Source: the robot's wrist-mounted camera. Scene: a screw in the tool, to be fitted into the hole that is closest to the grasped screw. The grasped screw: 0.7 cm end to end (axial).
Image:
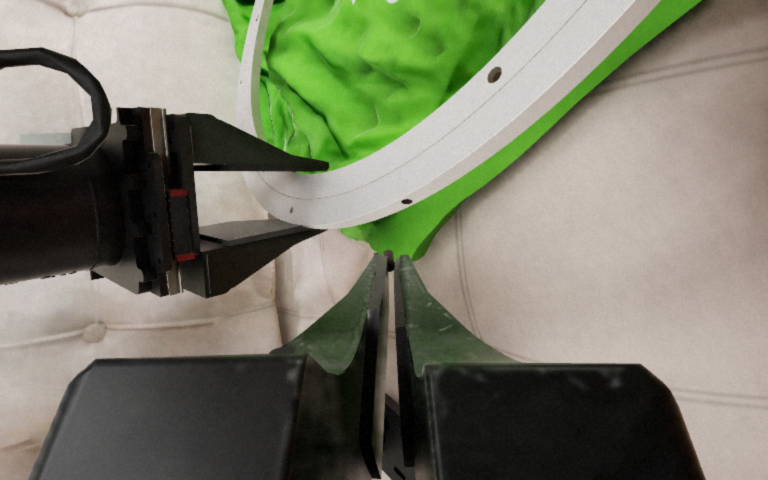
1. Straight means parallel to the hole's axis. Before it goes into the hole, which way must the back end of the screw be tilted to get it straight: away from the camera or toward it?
The back end must be tilted 26° away from the camera.
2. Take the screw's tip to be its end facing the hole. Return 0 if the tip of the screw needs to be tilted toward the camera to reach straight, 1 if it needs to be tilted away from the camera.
0
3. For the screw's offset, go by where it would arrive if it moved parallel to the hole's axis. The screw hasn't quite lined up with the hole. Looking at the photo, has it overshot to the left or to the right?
It has overshot to the left.
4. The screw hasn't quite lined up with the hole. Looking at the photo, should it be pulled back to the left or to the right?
It should be pulled back to the right.
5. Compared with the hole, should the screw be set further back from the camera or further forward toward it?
Further back
